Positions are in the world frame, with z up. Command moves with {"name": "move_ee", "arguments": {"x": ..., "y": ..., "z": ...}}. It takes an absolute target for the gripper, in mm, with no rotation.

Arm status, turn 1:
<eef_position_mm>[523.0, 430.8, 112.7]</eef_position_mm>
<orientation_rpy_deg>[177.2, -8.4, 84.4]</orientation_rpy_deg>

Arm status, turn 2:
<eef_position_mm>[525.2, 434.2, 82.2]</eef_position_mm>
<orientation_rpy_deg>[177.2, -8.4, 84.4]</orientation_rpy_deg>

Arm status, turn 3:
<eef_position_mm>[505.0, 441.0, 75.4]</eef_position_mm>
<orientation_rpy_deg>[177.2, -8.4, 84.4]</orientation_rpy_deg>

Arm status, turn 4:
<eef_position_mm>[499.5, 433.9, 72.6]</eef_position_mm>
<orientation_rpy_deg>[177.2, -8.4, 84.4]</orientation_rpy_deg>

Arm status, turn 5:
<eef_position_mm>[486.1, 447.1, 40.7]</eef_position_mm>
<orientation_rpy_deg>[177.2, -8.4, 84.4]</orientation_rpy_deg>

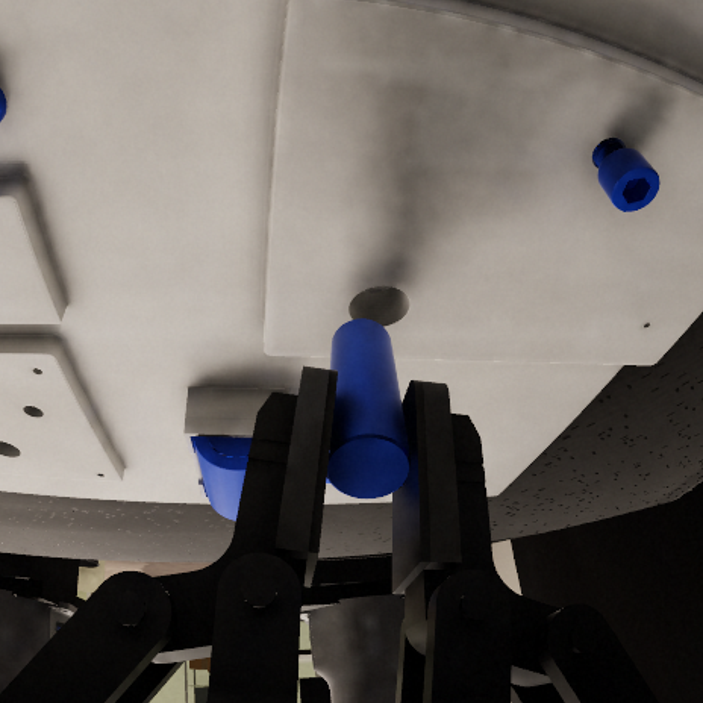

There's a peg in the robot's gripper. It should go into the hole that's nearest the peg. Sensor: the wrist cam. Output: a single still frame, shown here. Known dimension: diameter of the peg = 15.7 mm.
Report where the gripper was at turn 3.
[505.0, 441.0, 75.4]
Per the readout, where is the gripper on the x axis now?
486.1
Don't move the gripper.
{"name": "move_ee", "arguments": {"x": 486.1, "y": 447.1, "z": 40.7}}
